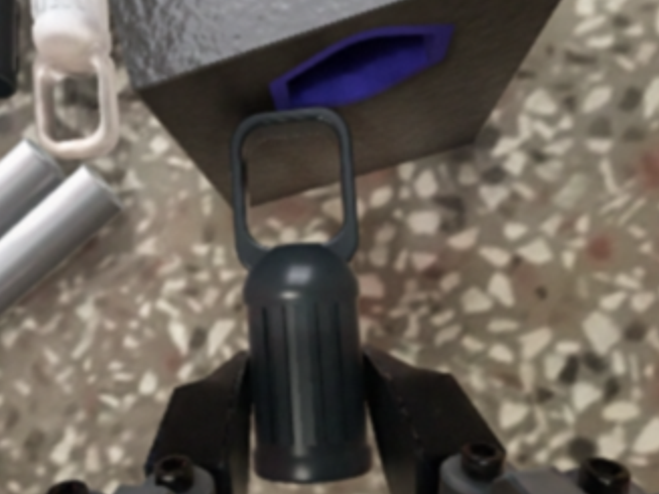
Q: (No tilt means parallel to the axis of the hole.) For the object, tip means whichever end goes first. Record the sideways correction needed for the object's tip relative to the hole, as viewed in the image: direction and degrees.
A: Left, 10°
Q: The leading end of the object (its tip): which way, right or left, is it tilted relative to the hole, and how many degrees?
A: Right, 10°
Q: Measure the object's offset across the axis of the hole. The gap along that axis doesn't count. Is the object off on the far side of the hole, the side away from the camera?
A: Yes
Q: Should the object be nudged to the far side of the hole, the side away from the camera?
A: No
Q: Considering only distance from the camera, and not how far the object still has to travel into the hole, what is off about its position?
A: It is too far from the camera
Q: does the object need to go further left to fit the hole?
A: no
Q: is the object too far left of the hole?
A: yes
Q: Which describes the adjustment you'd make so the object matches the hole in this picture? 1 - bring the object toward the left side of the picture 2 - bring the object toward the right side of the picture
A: 2
